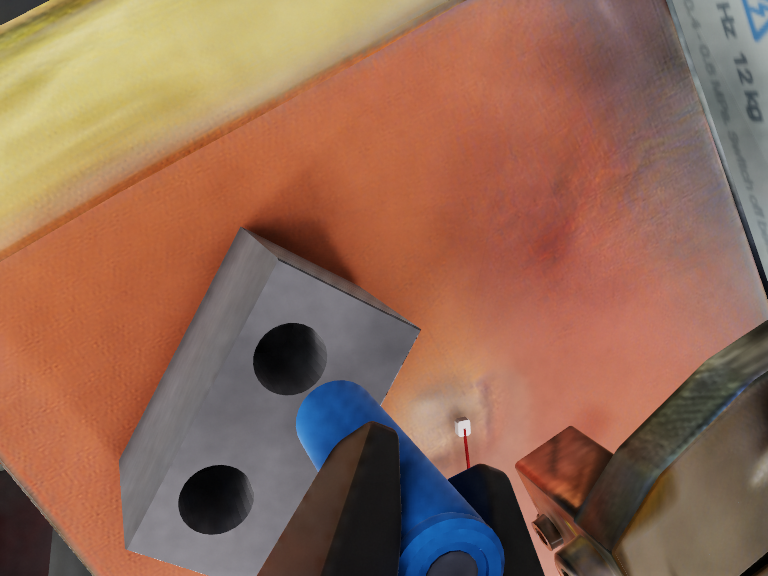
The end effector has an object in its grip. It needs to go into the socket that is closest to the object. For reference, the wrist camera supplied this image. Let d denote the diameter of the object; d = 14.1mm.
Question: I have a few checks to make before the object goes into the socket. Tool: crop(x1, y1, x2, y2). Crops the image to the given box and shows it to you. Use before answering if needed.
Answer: crop(110, 176, 510, 576)
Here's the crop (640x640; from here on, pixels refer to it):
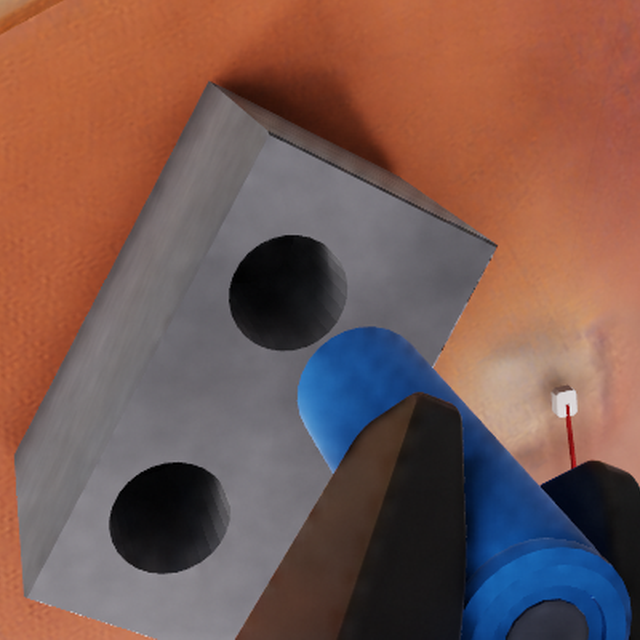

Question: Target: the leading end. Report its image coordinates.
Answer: (360, 387)

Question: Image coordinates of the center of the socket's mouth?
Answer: (289, 293)

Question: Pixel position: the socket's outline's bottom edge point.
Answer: (290, 350)

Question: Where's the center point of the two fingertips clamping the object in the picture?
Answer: (480, 446)

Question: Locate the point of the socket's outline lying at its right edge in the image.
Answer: (347, 287)

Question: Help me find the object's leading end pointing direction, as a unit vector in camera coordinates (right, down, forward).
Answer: [-0.33, -0.23, 0.92]

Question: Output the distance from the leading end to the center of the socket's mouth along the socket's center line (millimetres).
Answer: 26.0

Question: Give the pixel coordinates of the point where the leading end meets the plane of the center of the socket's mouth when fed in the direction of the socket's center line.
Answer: (304, 313)

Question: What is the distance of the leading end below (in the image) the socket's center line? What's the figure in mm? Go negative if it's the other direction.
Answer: 2.8

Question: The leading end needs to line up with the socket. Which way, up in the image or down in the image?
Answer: Up

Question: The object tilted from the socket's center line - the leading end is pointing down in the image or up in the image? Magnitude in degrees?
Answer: 1° up

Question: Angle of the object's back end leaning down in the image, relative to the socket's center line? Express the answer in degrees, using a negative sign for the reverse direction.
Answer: 1

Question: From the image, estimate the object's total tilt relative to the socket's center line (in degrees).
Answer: 1
